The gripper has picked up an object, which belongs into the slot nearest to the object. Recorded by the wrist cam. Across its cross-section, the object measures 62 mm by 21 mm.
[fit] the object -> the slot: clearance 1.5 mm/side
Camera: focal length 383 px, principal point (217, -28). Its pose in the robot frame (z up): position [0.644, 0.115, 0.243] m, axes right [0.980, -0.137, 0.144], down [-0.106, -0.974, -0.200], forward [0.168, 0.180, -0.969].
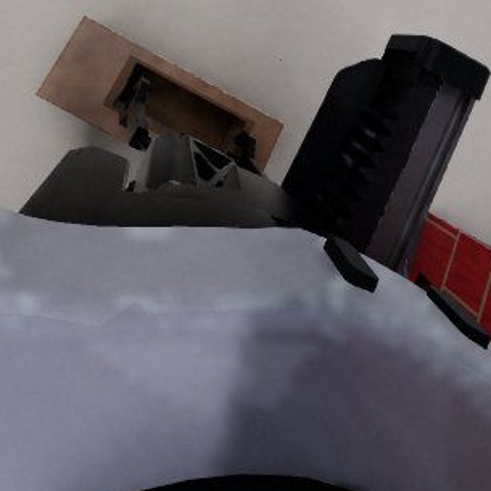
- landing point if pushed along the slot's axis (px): (184, 119)
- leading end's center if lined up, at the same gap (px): (181, 115)
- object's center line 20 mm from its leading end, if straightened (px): (188, 129)
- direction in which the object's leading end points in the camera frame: [-0.24, 0.05, 0.97]
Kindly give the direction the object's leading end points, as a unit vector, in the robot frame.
[-0.08, 0.16, -0.98]
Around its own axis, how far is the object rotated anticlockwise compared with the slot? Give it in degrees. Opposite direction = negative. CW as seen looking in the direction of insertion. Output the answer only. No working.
-0.3
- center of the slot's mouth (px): (180, 113)
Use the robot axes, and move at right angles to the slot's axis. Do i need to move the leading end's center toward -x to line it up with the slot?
yes
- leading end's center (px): (185, 121)
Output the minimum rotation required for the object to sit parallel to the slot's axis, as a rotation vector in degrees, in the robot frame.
[-9, -5, 0]
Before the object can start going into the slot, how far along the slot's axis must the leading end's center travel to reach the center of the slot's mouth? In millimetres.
Unclear when looking along the axis: about 0 to 19 mm. A look from the side would help.
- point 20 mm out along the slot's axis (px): (182, 120)
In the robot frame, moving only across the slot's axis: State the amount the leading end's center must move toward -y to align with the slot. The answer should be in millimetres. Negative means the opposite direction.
-3
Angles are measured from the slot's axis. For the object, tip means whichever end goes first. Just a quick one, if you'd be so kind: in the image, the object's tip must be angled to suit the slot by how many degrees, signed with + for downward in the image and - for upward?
+8.3°
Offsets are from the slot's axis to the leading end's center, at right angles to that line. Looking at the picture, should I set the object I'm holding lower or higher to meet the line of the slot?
higher
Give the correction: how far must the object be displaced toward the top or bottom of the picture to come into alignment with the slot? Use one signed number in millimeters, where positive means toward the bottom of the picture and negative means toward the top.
-3 mm
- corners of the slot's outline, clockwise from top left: (136, 62), (246, 121), (225, 166), (112, 105)
